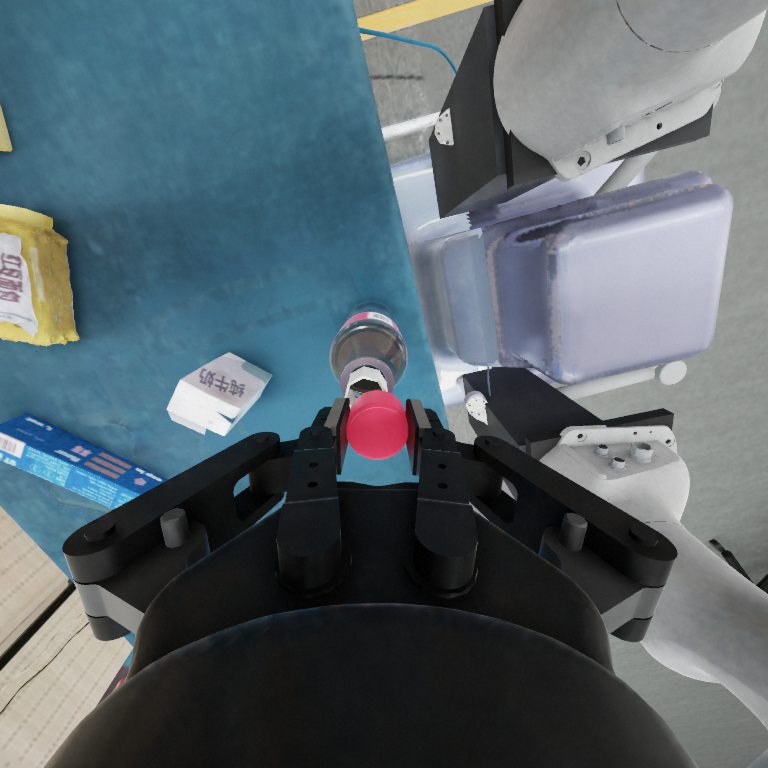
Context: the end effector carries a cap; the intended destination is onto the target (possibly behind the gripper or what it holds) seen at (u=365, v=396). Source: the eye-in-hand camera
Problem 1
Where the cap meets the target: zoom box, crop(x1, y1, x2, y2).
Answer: crop(330, 340, 460, 470)
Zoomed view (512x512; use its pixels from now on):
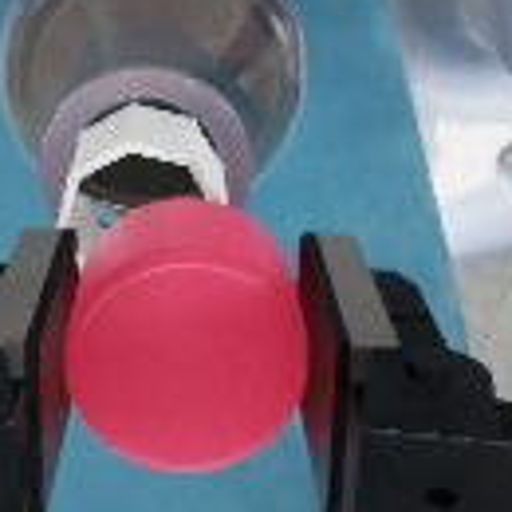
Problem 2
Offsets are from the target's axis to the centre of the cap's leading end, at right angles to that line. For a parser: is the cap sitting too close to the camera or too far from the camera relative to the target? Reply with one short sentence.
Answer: It is too far from the camera.
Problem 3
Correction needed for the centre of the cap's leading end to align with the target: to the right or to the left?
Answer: left
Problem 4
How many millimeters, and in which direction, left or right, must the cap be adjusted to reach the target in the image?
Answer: 6.7 mm, left
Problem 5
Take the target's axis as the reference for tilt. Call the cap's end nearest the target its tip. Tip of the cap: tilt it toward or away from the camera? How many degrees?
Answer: Toward, 4°
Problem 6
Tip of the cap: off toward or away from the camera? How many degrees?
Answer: Away, 4°
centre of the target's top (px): (141, 222)
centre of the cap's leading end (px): (186, 302)
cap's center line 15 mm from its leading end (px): (186, 349)
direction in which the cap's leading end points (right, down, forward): [-0.02, -0.29, 0.96]
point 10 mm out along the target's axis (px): (139, 251)
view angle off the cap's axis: 23°
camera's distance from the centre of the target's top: 17.4 cm
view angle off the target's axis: 23°
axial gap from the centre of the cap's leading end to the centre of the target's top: 11.6 mm
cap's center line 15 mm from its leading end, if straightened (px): (187, 356)
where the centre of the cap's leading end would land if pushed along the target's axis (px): (186, 266)
